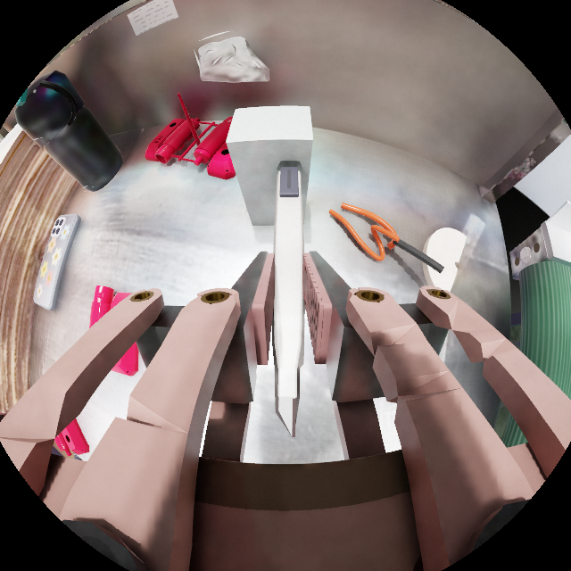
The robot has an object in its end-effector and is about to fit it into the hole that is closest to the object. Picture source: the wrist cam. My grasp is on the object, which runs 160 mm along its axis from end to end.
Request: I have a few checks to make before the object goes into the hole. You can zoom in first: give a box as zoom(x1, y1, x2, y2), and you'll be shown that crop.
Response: zoom(220, 130, 330, 240)
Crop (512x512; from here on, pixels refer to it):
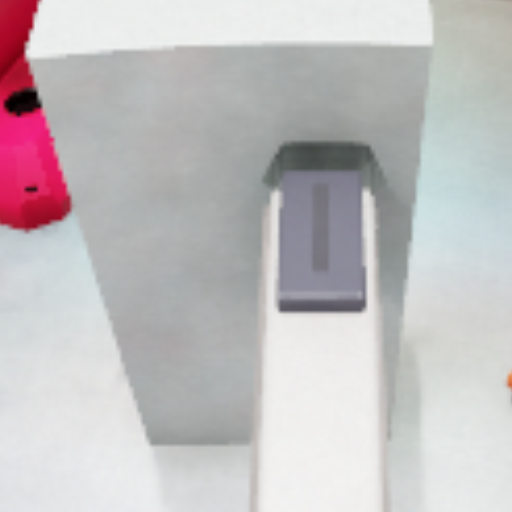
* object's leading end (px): [319, 191]
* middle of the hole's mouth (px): [323, 167]
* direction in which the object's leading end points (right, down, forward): [0.01, -0.93, 0.37]
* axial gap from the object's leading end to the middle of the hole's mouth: 5 mm
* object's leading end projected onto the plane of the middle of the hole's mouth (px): [320, 169]
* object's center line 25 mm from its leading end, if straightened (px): [318, 321]

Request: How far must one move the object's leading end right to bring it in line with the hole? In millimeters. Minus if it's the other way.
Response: 1

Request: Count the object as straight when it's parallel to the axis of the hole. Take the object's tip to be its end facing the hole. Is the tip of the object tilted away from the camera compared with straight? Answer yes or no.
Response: yes

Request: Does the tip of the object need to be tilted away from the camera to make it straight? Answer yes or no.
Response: no
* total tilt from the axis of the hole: 8°
